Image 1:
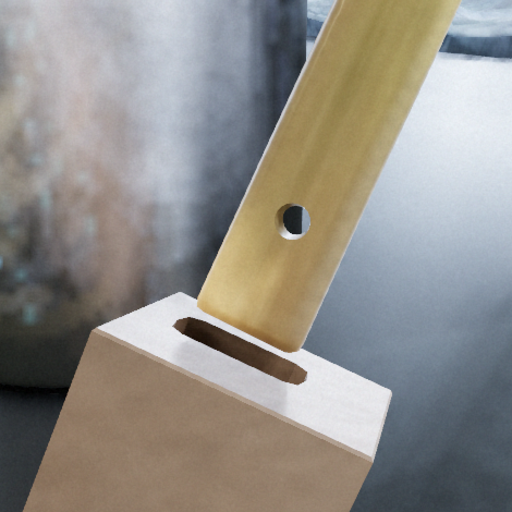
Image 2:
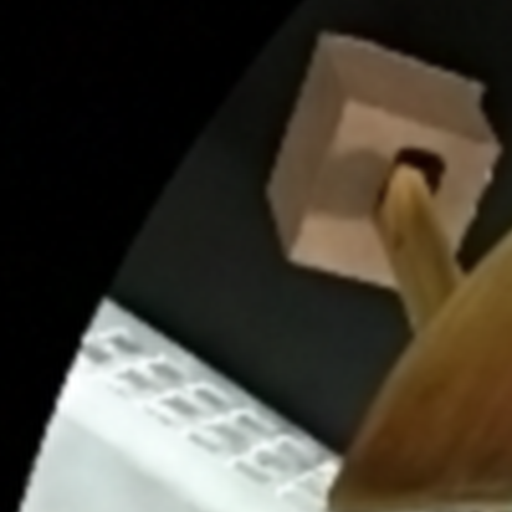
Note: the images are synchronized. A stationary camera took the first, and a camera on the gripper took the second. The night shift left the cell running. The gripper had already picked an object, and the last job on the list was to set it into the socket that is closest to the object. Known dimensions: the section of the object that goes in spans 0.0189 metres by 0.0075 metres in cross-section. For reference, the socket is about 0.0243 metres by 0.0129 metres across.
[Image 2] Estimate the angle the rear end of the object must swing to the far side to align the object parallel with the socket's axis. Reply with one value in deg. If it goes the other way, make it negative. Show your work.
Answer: If it were straight, the object would be seen about 31° from end-on
It's seen about 32° from end-on
Its rear end leans 32 - 31 = 1° to the far side, so its leading end points to the near side
Answer: -1
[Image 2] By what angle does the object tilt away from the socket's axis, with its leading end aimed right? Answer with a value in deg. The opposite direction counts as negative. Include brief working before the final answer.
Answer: Leading end at (396, 196)
30 mm back along its center line: (422, 265)
If it were straight, that would be at (422, 262)
The difference has a component of 1.1 px left
At about 4.36 px/mm, that's 1.1 / 4.36 = 0.3 mm
Its rear end leans asin(0.3 / 30) = 1° that way, so its leading end points right
Answer: 1
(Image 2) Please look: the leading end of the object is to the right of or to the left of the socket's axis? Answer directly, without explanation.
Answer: left
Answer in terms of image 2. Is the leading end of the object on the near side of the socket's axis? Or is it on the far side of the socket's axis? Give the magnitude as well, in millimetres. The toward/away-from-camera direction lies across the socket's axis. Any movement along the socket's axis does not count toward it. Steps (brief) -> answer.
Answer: Image 2: leading end at (396, 196), socket at (408, 193)
Image 1: leading end at (245, 331), socket at (242, 349)
Let g be the gap along the axis, d the offset away from image 2's camera, and s the offset to the right in image 2
s ≈ -2.9 mm
In image 2 it looks 0.0 mm out along the axis: 0.51 g + 0.86 d + 0.01 s = 0.0
In image 1 it looks 3.0 mm out along the axis: 0.96 g + 0.15 d + 0.24 s = 3.0
Solving: g = 4.2 mm, d = -2.5 mm
Answer: near side, 2.5 mm
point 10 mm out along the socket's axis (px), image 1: (264, 297)
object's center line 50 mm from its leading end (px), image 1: (378, 41)
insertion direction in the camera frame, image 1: [-0.41, 0.88, 0.23]
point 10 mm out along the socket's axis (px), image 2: (416, 213)
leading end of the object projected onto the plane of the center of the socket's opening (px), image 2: (393, 188)
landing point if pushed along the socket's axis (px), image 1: (236, 354)
